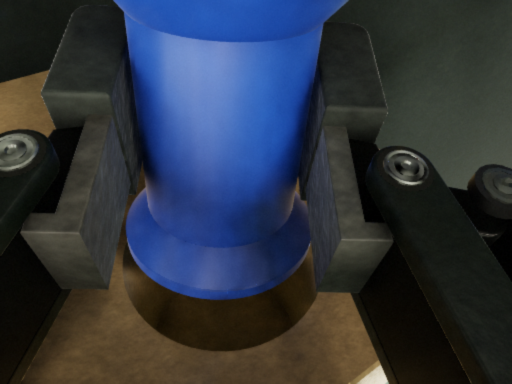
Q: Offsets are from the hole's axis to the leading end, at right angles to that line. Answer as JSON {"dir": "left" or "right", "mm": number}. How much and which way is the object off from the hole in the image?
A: {"dir": "left", "mm": 0.7}

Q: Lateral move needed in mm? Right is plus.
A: 0.7 mm

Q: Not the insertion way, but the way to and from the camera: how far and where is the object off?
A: 3.4 mm too far from the camera

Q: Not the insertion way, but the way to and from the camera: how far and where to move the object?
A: 3.4 mm closer to the camera

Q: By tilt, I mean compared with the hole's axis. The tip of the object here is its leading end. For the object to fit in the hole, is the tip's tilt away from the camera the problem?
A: No

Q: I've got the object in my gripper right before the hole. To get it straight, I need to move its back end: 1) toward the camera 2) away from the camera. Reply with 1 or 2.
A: 1
